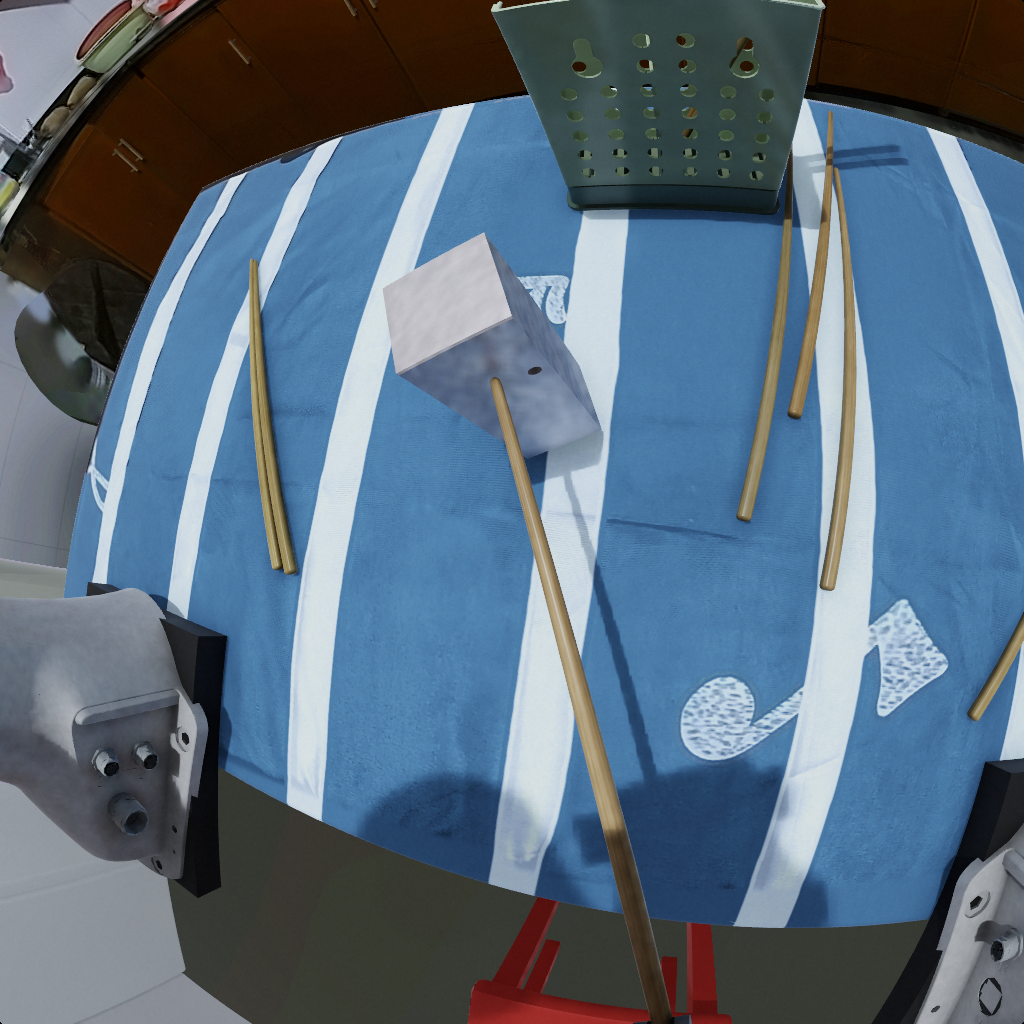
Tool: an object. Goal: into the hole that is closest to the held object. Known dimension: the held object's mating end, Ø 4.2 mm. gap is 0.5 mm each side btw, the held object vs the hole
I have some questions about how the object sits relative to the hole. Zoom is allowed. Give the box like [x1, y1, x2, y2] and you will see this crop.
[420, 310, 580, 470]
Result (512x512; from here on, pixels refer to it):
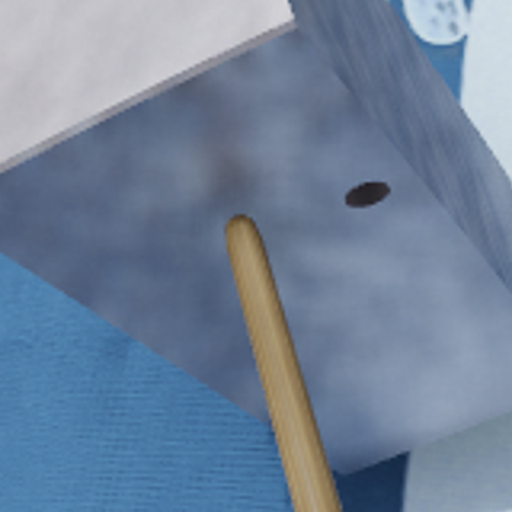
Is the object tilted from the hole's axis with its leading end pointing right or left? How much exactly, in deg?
Left, 0.2°
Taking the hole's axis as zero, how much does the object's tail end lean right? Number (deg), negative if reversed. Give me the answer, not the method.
0.2
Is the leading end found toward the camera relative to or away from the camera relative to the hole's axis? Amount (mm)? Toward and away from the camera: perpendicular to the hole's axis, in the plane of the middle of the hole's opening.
Toward, 5.6 mm
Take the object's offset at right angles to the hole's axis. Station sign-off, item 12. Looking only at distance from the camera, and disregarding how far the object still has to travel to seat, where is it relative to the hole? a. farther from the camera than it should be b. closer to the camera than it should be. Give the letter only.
b
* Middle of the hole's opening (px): (367, 194)
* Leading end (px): (238, 219)
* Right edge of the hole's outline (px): (390, 188)
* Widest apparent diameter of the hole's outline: 48 px
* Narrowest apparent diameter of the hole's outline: 23 px
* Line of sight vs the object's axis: 58.8°
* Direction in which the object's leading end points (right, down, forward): [-0.24, -0.93, 0.27]
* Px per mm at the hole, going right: 9.3
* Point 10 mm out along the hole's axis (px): (392, 273)
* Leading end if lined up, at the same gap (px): (371, 208)
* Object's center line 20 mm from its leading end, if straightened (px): (284, 388)
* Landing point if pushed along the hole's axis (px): (234, 206)
